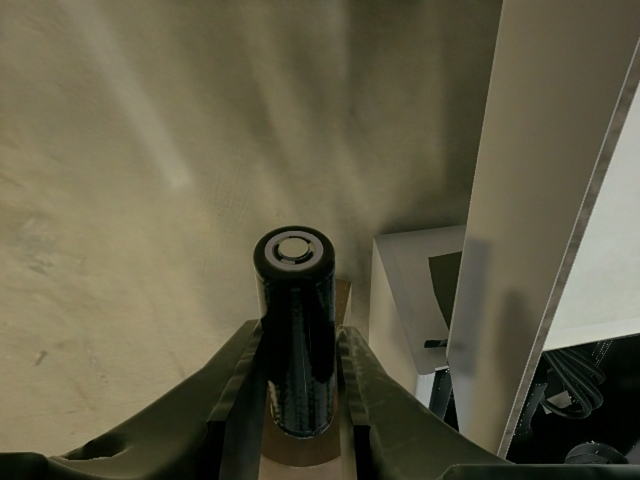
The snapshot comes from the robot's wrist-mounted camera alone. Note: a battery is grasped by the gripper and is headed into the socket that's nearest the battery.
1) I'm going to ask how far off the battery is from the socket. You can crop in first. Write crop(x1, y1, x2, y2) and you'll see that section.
crop(160, 190, 450, 480)
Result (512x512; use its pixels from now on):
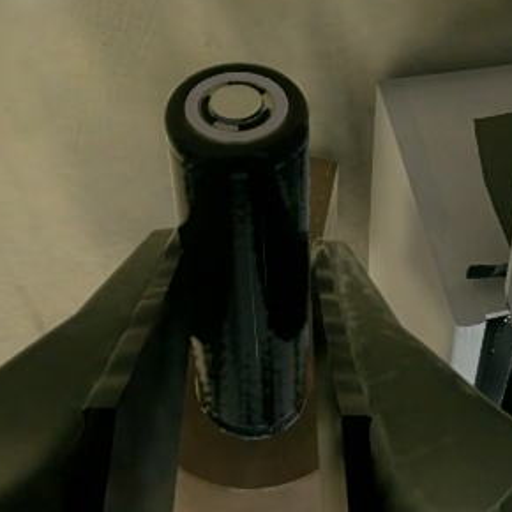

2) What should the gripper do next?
Move the battery 9.0 mm further from the camera. Then push it straight in.

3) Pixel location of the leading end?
(253, 391)

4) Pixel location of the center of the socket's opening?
(253, 377)

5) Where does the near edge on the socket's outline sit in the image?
(258, 432)

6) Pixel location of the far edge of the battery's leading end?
(249, 345)

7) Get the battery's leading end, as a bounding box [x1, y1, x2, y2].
[199, 345, 307, 442]

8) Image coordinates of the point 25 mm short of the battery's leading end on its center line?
(248, 301)

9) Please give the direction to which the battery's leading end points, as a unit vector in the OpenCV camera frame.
[0.01, 0.76, 0.65]

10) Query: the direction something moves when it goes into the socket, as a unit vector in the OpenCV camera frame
[0.02, 0.74, 0.67]

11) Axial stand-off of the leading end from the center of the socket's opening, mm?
10.5 mm

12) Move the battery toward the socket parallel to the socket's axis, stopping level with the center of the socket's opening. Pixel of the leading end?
(256, 423)

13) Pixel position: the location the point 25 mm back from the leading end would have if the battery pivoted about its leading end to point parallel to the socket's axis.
(246, 304)
